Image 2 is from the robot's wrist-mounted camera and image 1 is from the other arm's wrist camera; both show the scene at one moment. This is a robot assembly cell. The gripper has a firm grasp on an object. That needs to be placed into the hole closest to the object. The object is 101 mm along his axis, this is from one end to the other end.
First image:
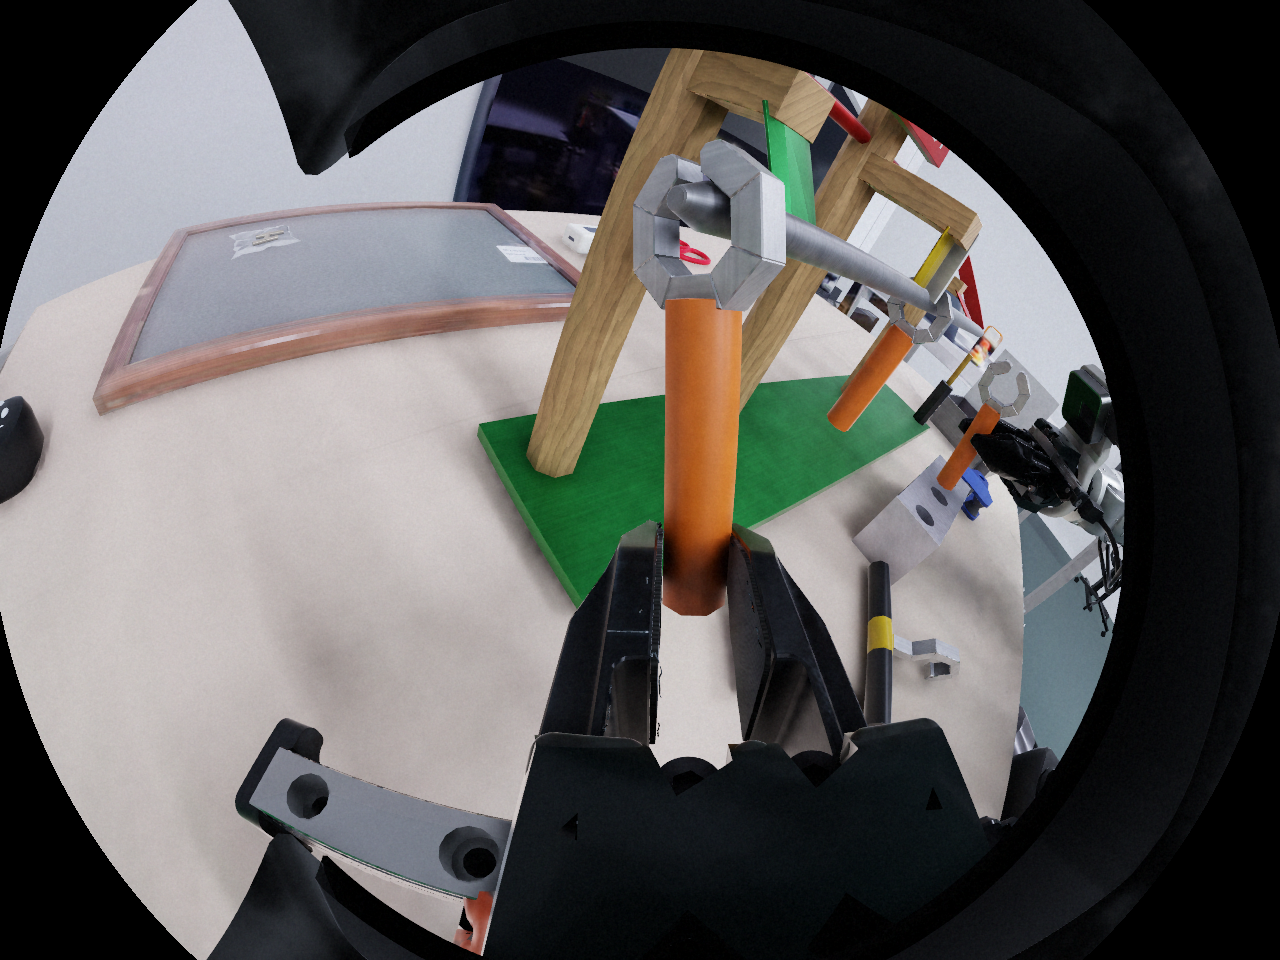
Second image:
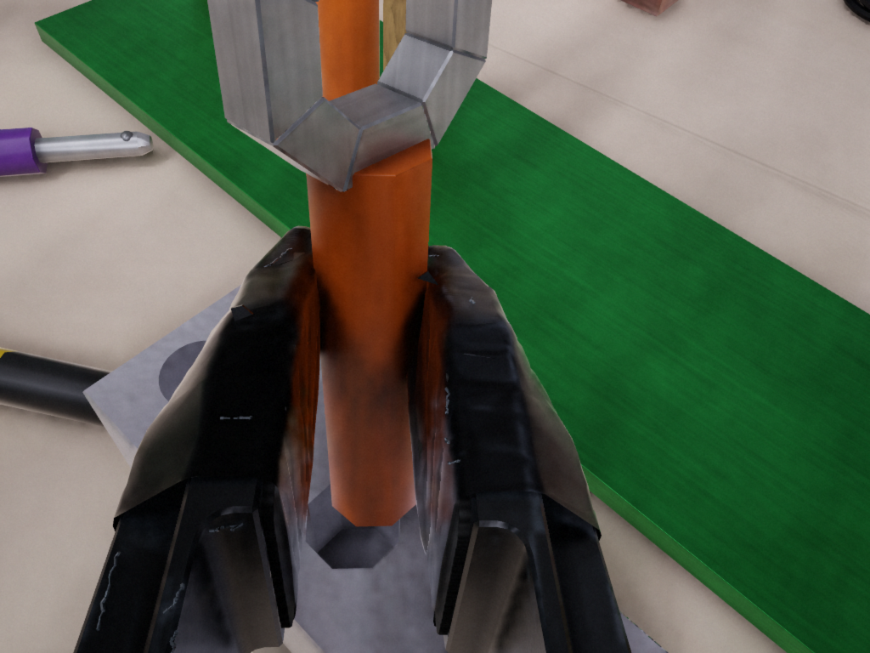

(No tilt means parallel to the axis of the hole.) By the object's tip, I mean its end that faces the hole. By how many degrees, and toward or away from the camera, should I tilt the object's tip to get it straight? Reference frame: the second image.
13 degrees, away from the camera.
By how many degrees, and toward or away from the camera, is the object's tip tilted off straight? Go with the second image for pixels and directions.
13 degrees, toward the camera.
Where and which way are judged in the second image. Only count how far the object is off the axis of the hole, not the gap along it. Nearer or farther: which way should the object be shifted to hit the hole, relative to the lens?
Nearer
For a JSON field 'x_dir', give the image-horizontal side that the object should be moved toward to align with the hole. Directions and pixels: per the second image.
left
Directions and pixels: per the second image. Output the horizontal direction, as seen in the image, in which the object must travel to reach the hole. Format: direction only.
left
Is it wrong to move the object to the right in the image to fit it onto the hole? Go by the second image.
Yes
